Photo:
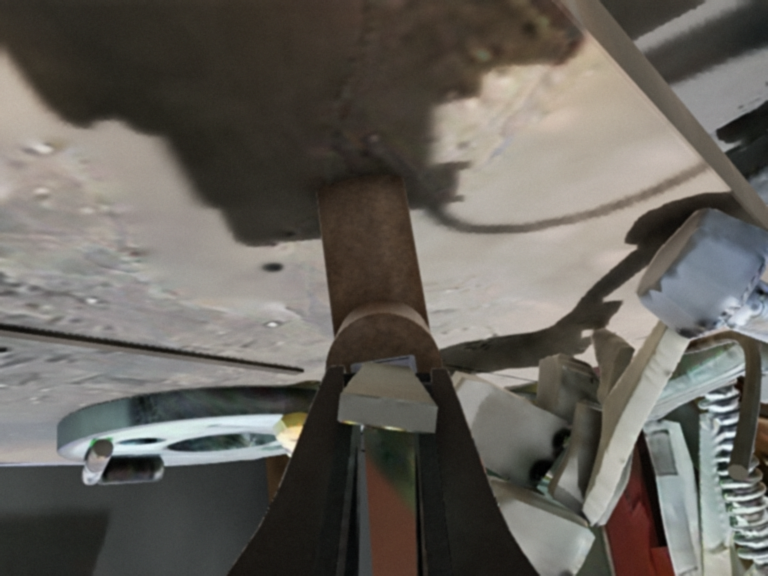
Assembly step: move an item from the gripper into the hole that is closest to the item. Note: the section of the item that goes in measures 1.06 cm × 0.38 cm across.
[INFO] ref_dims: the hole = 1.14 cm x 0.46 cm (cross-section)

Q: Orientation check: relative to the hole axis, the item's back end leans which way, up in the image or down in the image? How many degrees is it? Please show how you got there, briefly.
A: Leading end at [386, 373]
50 mm back along its center line: [386, 411]
If it were straight, that would be at [388, 451]
The difference has a component of 39.8 px up in the image
At about 7.86 px/mm, that's 39.8 / 7.86 = 5.1 mm
Its back end leans asin(5.1 / 50) = 6° that way, so its leading end points down in the image
So: up, 6°
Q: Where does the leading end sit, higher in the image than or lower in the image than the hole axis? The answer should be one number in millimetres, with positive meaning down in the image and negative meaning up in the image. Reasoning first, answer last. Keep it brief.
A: Leading end at [386, 373], hole at [384, 372]
Gap along the axis ≈ 3.0 mm
Pushed straight in, it lands at [386, 370]
Its miss has a component of 1.5 px up in the image
Scale that way ≈ 4.92 px/mm
Offset = 1.5 / 4.92 = 0.3 mm
So: -0.3
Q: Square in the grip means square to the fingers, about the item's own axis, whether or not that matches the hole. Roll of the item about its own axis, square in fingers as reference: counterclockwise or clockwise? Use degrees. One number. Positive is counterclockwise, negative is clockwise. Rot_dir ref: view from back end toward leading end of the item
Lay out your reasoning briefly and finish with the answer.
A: Across its leading end, its midline runs from [362, 371] to [410, 376]
Square in the fingers, that would run from [362, 373] to [410, 373]
So it's rolled about 6° clockwise
So: -6
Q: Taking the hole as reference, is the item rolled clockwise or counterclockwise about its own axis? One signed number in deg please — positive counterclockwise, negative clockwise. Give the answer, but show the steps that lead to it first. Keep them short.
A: Across its leading end, its midline runs from [362, 371] to [410, 376]
Matched to the hole, that would run from [362, 377] to [410, 369]
So it's rolled about 15° clockwise
So: -15
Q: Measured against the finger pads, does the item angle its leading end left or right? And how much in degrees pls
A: left, 1°
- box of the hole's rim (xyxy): [354, 356, 413, 387]
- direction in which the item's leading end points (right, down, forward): [0.00, 0.03, 1.00]
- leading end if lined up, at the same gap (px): [384, 375]
